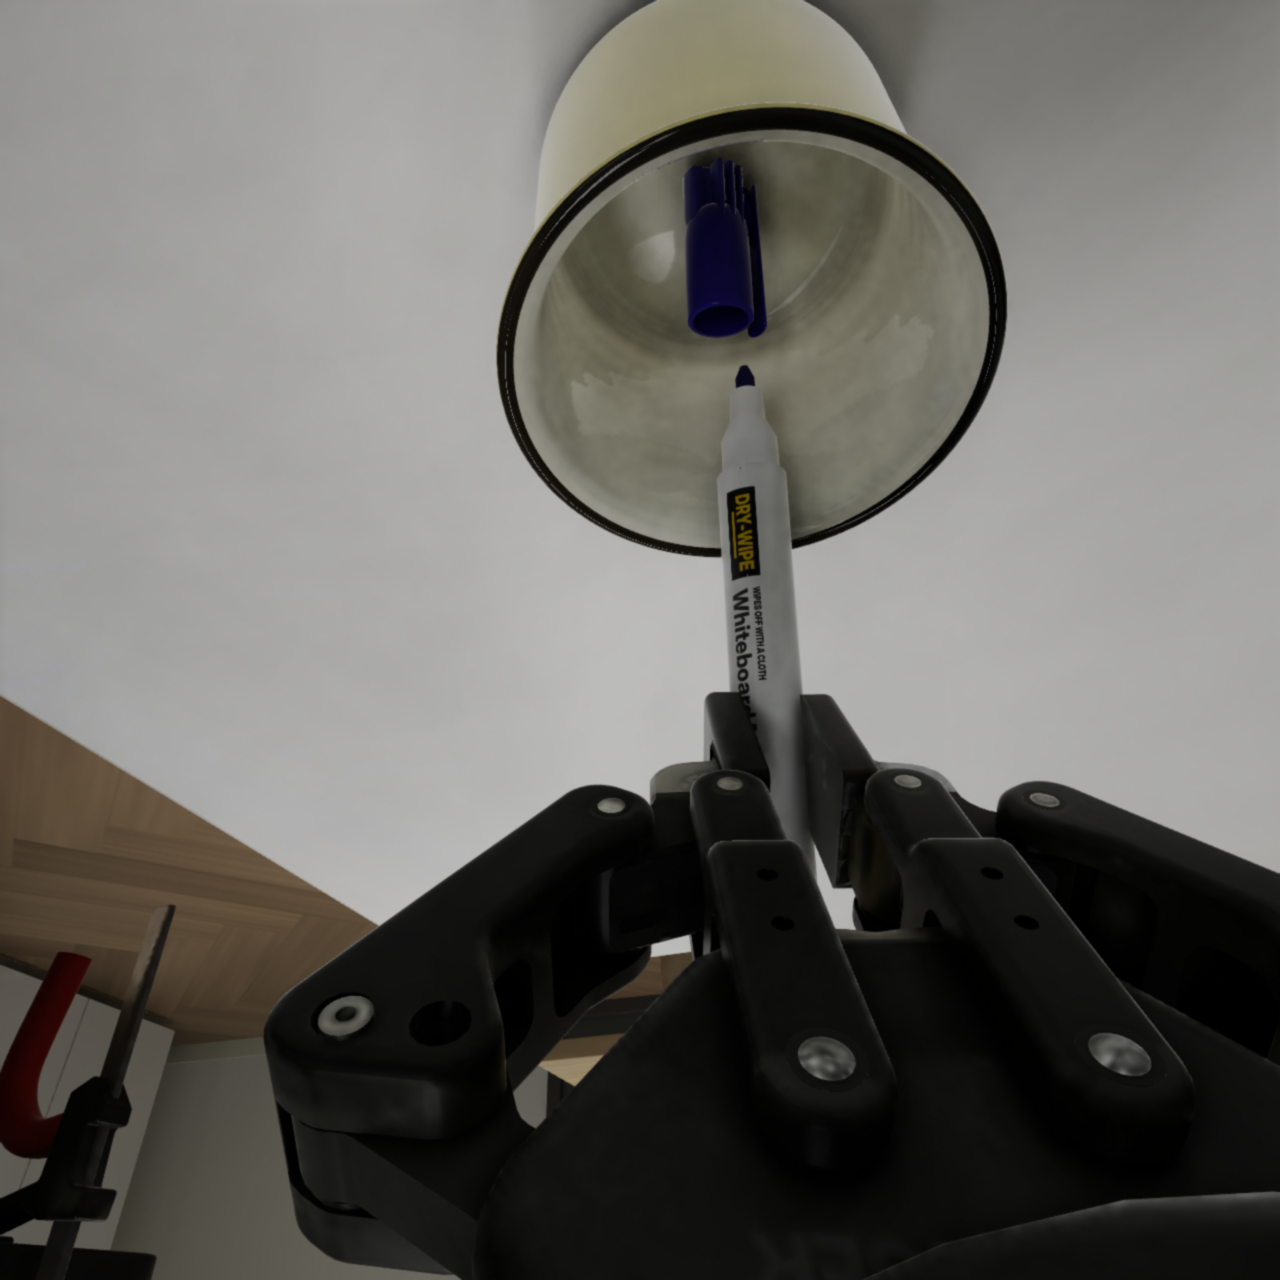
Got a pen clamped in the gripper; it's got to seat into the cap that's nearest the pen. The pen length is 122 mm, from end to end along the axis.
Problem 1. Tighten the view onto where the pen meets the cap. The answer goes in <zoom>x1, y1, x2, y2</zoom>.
<zoom>610, 200, 890, 480</zoom>
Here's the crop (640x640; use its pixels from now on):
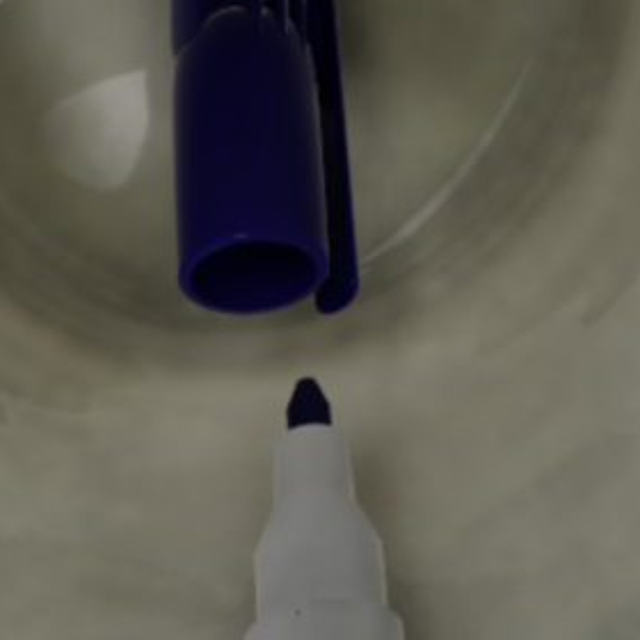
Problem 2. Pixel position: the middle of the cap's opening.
(253, 276)
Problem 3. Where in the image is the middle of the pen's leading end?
(306, 379)
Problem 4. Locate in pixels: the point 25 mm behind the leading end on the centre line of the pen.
(321, 602)
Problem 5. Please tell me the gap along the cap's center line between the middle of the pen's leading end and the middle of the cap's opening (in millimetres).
13.1 mm
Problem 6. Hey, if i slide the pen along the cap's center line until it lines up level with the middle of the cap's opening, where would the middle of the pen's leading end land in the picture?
(299, 258)
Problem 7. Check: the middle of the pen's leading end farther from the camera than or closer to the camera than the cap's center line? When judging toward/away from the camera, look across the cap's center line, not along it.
closer
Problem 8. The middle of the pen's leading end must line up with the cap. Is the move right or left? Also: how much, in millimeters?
left, 4.8 mm
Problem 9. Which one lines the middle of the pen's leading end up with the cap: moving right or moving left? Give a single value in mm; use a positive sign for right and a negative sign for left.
-4.8
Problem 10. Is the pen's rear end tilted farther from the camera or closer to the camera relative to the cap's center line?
closer
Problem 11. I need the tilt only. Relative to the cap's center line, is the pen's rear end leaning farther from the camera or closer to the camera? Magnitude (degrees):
closer, 7 deg
